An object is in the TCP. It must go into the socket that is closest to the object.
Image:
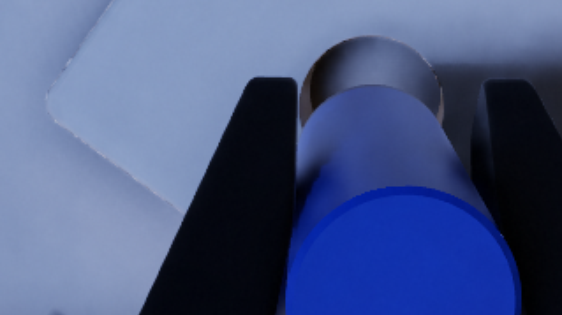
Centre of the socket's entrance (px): (371, 107)
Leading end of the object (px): (372, 158)
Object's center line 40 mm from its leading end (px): (394, 261)
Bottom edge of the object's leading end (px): (372, 233)
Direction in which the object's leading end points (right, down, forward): [-0.07, -0.08, 0.99]
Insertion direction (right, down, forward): [0.01, -0.07, 1.00]
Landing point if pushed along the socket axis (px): (376, 135)
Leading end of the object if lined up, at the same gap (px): (365, 127)
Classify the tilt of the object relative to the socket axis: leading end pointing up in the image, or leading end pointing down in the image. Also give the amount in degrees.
Up, 0.4°
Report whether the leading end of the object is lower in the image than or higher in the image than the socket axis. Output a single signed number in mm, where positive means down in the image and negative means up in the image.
3.3
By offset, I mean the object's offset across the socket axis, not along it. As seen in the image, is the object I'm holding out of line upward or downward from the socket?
downward
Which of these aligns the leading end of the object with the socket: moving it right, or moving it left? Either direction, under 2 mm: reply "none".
none
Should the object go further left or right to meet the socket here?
left
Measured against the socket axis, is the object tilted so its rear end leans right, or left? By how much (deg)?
Right, 4.6°
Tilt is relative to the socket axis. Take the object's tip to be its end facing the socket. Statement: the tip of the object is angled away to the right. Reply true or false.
false
